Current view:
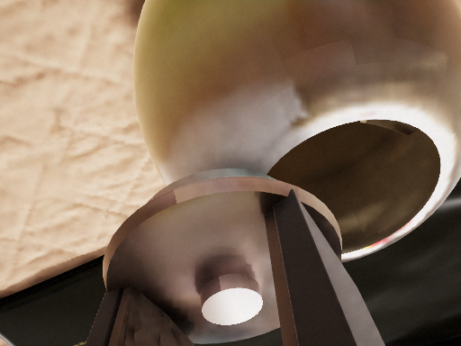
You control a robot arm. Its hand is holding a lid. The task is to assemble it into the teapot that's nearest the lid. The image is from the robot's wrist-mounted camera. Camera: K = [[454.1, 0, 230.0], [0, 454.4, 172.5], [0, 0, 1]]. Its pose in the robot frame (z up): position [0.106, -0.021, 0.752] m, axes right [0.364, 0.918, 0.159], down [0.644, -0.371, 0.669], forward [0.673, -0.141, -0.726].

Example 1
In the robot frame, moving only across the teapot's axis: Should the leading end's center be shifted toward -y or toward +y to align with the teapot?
+y

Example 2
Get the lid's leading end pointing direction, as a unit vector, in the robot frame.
[0.06, -0.01, -1.00]

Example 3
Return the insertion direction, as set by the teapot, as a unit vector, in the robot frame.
[0.00, 0.00, -1.00]

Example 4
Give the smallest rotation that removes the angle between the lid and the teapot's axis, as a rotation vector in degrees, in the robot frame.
[0, 3, 0]
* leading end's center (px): (219, 235)
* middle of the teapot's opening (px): (346, 197)
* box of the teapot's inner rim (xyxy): [253, 119, 440, 256]
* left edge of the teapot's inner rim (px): (255, 226)
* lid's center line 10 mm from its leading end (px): (226, 273)
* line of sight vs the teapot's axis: 51°
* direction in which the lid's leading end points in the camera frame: [-0.15, -0.63, 0.76]
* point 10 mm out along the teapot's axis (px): (364, 234)
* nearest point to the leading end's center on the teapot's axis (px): (348, 201)
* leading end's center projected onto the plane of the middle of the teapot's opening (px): (219, 231)
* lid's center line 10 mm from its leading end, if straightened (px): (227, 275)
